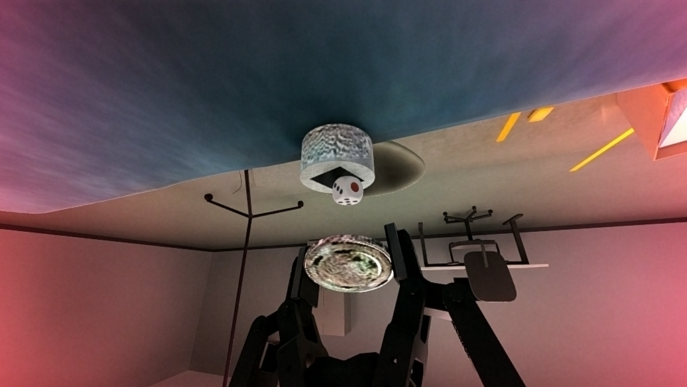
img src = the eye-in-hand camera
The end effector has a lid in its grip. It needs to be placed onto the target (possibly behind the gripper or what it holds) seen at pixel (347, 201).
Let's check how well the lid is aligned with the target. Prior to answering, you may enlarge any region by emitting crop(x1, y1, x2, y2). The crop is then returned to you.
crop(240, 160, 400, 320)
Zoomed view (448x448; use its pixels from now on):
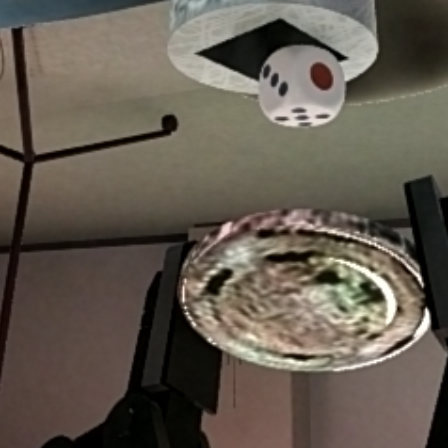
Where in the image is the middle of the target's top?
(302, 117)
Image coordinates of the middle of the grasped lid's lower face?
(306, 293)
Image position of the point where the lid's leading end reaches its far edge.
(305, 358)
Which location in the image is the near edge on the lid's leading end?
(308, 208)
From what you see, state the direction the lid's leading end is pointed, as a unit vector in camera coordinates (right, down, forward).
[0.04, -0.61, 0.79]
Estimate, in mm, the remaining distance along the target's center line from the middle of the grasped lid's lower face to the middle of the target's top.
44 mm
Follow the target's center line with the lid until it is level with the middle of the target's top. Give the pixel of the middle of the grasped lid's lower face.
(302, 118)
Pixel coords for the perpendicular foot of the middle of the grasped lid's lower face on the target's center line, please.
(306, 293)
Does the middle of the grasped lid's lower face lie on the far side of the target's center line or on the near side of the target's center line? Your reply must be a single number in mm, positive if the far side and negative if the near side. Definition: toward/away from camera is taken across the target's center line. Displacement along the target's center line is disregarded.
0
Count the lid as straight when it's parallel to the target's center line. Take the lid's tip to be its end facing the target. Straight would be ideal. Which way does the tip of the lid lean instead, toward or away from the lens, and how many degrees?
Away from the lens, 31°
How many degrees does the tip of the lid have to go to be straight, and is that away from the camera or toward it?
31°, toward the camera
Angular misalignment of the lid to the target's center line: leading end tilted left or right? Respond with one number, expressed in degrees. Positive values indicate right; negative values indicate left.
2
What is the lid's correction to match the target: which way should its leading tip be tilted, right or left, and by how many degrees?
Left, 2 degrees
